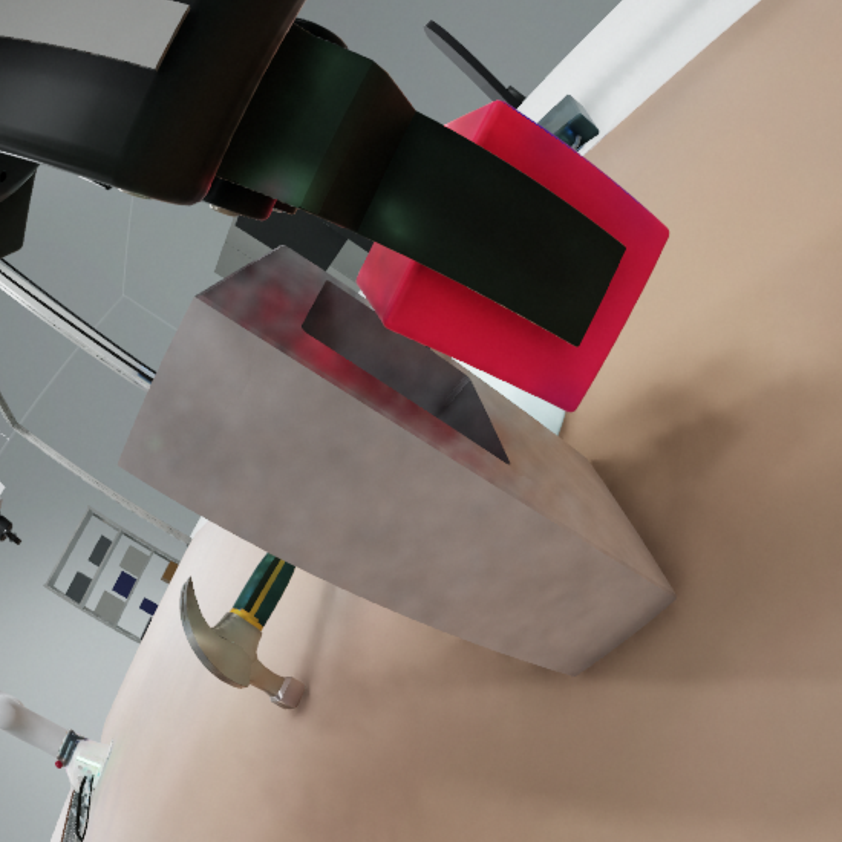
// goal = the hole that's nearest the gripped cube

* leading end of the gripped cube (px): (454, 341)
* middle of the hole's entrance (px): (407, 358)
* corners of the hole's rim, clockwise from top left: (326, 279), (469, 377), (512, 467), (299, 328)
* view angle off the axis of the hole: 76°
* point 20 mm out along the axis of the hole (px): (456, 295)
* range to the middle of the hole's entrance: 11.8 cm
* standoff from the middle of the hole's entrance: 10 mm
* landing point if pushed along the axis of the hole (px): (429, 373)
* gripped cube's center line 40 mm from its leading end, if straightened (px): (552, 217)

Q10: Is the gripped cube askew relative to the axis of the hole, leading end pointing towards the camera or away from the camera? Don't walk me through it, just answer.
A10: towards

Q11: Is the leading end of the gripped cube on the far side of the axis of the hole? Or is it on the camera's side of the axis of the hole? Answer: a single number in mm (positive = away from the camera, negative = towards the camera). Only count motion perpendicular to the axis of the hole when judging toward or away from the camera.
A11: 3

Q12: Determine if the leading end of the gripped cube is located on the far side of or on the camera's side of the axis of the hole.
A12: far side

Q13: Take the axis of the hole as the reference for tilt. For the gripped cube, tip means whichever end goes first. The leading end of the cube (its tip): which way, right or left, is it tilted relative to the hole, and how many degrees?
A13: Right, 10°

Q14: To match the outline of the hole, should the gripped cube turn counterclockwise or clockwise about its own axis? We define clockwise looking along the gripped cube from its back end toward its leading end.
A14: clockwise

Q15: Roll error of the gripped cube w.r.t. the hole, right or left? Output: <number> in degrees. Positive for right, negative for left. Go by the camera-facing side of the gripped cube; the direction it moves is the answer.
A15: 7

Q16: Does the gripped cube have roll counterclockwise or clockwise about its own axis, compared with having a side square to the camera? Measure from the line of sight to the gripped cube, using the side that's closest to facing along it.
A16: counterclockwise
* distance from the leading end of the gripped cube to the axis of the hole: 7 mm
